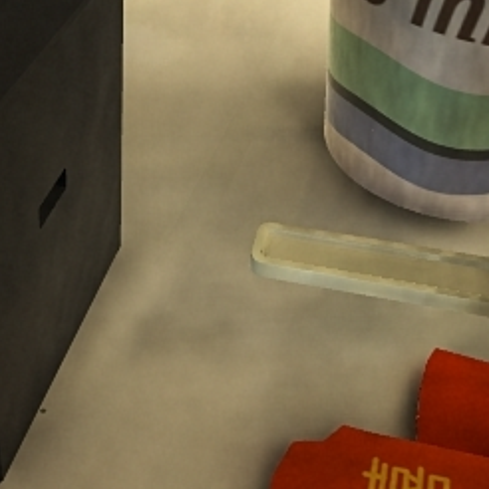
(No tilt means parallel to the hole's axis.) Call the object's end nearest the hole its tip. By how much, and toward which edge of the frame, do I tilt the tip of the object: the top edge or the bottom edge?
2° toward the top edge
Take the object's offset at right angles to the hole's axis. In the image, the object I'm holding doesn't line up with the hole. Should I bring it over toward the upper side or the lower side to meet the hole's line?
upper
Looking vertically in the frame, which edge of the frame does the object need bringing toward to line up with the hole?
The top edge
